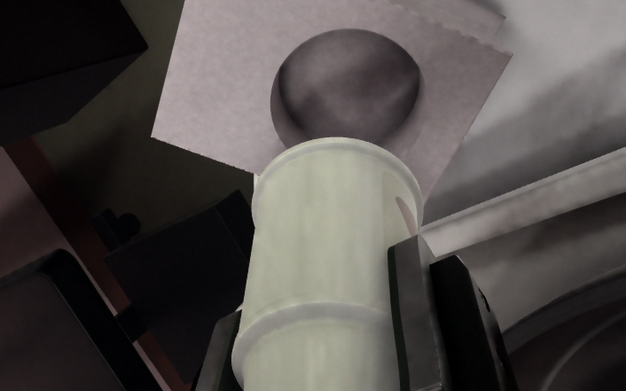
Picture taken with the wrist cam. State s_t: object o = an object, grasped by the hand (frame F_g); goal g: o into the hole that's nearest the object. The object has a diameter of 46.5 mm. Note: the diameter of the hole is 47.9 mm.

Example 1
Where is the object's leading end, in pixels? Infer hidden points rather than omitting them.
(337, 210)

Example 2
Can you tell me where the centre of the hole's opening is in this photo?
(348, 108)

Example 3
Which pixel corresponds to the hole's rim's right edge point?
(427, 109)

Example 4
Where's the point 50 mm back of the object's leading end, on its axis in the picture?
(331, 366)

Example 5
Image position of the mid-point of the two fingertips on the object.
(336, 296)

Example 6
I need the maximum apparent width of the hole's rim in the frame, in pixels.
158 px

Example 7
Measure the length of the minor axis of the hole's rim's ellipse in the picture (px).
147 px

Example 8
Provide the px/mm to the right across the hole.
3.3

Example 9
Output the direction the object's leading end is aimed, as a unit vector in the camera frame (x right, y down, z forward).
[0.04, -0.56, 0.83]

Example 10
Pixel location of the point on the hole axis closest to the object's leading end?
(348, 149)

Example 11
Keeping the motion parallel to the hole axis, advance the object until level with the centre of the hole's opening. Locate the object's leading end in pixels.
(338, 162)

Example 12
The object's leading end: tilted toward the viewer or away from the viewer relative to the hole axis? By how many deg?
Toward, 4 degrees

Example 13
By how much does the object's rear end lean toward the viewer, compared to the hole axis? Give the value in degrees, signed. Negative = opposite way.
-4

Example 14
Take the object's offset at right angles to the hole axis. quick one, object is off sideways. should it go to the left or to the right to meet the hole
to the right

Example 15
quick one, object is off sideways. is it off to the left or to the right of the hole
to the left

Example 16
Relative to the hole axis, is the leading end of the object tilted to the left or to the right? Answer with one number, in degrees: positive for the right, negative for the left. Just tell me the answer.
0

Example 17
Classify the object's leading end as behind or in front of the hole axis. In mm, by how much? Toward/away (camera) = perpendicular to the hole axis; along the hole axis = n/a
Behind, 18.8 mm
